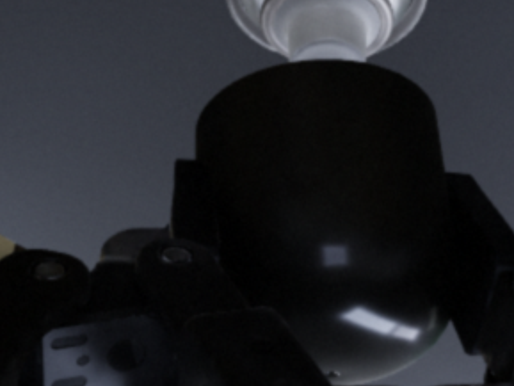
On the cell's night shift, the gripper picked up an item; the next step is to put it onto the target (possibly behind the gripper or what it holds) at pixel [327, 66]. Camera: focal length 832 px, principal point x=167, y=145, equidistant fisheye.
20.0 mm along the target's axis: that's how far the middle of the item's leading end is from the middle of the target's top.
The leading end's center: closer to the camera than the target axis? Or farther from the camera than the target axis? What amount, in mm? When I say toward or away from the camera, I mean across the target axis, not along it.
1.4 mm closer
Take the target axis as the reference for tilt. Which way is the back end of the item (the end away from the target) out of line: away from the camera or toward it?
Away from the camera
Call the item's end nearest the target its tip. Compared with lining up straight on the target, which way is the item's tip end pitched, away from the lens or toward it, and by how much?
Toward the lens, 2°
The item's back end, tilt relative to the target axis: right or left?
right
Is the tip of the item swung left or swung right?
It's swung left.
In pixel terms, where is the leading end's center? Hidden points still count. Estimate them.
x=316, y=134
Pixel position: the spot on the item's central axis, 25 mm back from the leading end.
x=323, y=239
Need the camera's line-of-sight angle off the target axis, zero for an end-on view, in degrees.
50
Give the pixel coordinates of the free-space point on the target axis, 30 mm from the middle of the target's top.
x=327, y=177
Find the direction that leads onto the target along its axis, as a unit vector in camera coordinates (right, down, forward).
[0.11, -0.83, 0.55]
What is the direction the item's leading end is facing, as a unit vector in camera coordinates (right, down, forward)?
[0.04, -0.84, 0.54]
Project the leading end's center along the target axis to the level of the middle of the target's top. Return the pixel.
x=317, y=62
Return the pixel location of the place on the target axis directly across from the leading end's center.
x=327, y=138
